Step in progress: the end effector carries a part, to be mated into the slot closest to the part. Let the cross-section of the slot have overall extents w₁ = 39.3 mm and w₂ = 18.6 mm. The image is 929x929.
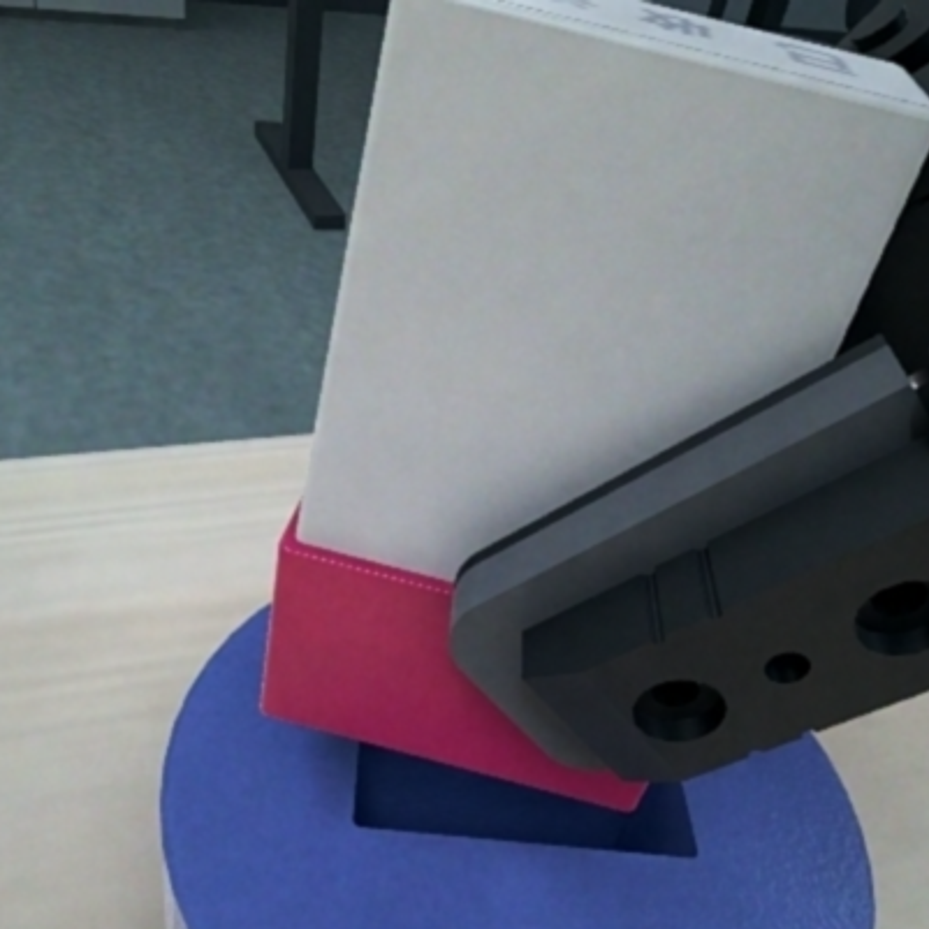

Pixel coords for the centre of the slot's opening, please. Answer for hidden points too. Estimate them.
(523, 774)
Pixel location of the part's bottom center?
(458, 699)
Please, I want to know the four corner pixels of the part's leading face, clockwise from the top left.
(306, 599), (636, 686), (634, 815), (257, 714)
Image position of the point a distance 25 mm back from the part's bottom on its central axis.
(515, 516)
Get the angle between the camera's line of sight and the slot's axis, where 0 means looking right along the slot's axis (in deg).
39
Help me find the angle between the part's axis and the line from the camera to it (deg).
43
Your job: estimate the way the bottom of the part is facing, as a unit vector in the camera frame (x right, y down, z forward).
[-0.18, 0.75, 0.64]
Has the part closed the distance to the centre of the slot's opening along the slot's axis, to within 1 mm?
no
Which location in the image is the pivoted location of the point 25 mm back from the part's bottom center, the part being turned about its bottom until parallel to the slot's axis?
(505, 515)
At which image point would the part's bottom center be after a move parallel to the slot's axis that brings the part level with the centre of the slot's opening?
(437, 783)
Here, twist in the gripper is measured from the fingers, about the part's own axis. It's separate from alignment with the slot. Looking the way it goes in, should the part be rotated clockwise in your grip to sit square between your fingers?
No
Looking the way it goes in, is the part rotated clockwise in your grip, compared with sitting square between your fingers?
Yes
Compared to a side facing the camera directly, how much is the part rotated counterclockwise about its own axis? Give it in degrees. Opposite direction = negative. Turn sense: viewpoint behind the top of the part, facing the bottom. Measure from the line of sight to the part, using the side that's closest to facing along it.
4
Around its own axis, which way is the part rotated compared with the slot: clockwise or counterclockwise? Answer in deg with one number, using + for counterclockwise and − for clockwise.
-10
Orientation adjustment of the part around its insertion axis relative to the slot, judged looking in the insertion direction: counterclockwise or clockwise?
counterclockwise
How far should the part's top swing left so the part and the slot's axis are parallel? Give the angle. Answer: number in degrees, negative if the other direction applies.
2
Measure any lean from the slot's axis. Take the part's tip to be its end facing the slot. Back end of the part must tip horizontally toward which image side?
Left
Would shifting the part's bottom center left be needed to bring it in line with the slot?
no
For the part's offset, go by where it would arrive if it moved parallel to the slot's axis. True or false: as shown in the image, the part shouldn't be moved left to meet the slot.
True
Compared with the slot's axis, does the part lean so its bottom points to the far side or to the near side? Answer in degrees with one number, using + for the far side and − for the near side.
-1
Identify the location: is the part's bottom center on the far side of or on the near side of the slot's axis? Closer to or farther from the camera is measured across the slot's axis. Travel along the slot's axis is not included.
near side
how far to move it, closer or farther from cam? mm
farther, 5.1 mm
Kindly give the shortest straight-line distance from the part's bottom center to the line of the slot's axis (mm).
10.5
